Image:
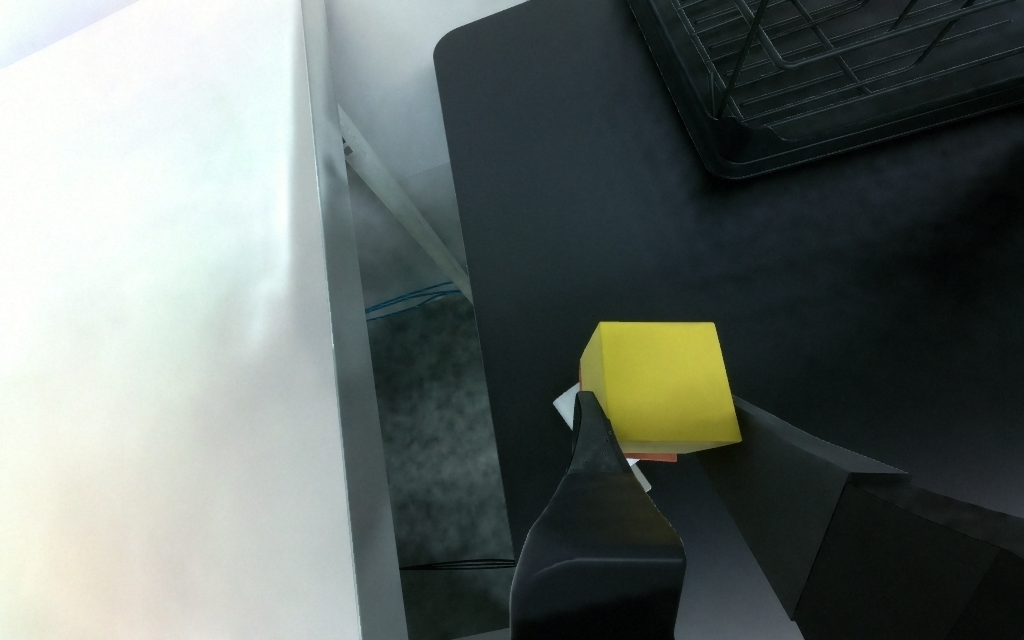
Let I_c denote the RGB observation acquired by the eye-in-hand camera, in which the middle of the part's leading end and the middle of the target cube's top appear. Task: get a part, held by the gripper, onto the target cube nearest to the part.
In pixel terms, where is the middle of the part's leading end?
(630, 403)
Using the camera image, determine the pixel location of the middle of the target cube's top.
(625, 409)
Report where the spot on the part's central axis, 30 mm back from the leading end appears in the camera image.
(659, 381)
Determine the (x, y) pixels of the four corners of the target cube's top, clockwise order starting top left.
(579, 362), (671, 364), (678, 462), (578, 455)
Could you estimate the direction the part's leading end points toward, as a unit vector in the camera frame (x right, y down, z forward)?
[0.02, 0.42, 0.91]
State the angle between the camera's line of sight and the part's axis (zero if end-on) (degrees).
20°
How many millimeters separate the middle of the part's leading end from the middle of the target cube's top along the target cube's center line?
Can't tell exactly when looking along the axis: about 0 to 12 mm. A look from the side would settle it.
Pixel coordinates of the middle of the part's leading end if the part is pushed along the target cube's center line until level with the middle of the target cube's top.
(628, 404)
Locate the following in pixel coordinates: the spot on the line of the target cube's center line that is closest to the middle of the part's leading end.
(627, 408)
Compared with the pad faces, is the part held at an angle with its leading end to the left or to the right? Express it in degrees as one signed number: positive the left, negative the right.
0
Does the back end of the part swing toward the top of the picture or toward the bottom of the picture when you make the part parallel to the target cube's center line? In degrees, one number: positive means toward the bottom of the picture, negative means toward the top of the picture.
+7
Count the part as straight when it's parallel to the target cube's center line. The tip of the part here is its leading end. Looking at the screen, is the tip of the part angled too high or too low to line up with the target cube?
Too low
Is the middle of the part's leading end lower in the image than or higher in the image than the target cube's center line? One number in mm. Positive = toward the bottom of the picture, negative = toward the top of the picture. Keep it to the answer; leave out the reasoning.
-1.8
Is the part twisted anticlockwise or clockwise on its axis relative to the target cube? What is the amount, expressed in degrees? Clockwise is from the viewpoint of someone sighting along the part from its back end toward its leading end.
anticlockwise, 4°
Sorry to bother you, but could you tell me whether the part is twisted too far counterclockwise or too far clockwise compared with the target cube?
Counterclockwise
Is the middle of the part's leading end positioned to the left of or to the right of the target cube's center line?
right
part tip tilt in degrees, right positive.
-11
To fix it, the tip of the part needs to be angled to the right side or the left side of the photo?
It needs to be angled to the right side.
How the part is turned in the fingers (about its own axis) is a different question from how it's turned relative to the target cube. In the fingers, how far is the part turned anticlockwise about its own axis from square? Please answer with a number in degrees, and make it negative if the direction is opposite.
0
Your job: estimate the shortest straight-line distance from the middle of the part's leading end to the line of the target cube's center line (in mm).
2.2 mm
